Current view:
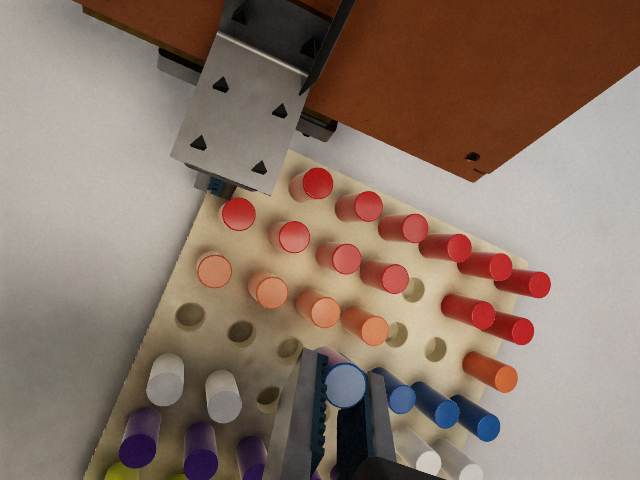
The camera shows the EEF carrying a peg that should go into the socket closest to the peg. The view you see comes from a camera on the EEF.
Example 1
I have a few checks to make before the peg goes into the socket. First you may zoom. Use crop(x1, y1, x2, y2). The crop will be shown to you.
crop(250, 290, 400, 440)
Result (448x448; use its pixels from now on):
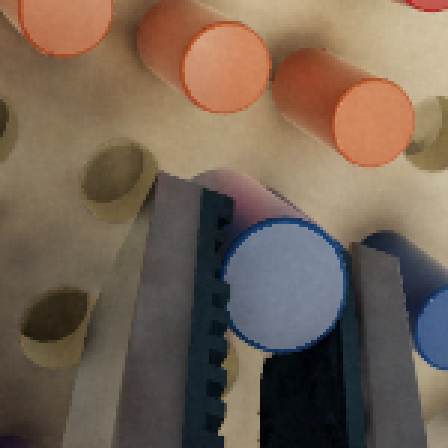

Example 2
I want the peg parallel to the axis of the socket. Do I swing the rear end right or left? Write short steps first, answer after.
Leading end at (220, 221)
30 mm back along its center line: (264, 266)
If it were straight, that would be at (295, 298)
The difference has a component of 29.5 px left
At about 8.3 px/mm, that's 29.5 / 8.3 = 3.6 mm
Its rear end leans asin(3.6 / 30) = 7° that way, so its leading end points right
=> Right

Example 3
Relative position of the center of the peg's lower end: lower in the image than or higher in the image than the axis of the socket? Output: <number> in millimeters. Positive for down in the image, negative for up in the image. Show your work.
Leading end at (220, 221), socket at (120, 181)
Gap along the axis ≈ 48.5 mm
Pushed straight in, it lands at (138, 138)
Its miss has a component of 41.8 px up in the image
Scale that way ≈ 5.81 px/mm
Offset = 41.8 / 5.81 = 7.2 mm
=> -7.2

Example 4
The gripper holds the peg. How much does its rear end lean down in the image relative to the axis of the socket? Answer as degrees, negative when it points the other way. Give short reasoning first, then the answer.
Leading end at (220, 221)
30 mm back along its center line: (264, 266)
If it were straight, that would be at (295, 298)
The difference has a component of 33.2 px up in the image
At about 8.66 px/mm, that's 33.2 / 8.66 = 3.8 mm
Its rear end leans asin(3.8 / 30) = 7° that way, so its leading end points down in the image
=> -7

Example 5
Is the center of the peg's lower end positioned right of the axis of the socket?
Yes
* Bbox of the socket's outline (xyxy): [79, 141, 160, 222]
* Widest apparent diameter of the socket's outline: 84 px
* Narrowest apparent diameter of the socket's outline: 77 px
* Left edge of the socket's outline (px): (79, 185)
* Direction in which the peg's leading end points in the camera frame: [-0.16, 0.10, 0.98]
